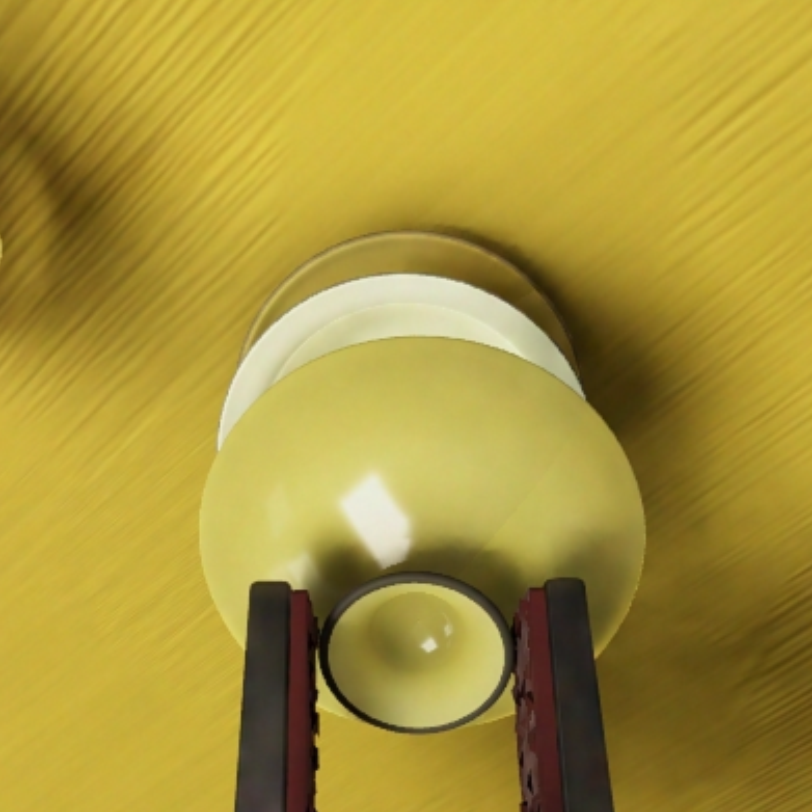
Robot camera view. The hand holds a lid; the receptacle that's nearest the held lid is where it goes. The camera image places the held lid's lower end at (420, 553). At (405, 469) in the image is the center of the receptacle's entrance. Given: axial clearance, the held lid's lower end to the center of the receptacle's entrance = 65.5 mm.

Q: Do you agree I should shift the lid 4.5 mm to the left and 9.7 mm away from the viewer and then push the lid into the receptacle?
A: Not yet. Tilt the lid's back end 3° toward the viewer, pivoting on its leading end. Then make that move, and slide it straight in.
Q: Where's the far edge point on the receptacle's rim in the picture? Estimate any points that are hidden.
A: (391, 627)
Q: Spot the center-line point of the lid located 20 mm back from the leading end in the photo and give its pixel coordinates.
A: (417, 616)
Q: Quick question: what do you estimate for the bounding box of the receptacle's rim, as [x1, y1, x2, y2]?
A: [225, 280, 588, 627]
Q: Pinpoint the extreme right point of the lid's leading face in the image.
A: (638, 572)
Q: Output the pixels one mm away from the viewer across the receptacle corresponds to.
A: 4.0
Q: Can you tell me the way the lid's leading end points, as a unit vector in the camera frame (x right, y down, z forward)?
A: [0.03, -0.51, 0.86]
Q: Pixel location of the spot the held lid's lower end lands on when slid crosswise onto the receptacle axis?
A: (389, 600)
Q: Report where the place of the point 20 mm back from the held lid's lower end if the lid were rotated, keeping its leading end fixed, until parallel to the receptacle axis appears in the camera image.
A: (416, 610)
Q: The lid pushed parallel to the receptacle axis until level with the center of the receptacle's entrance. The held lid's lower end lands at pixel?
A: (428, 432)
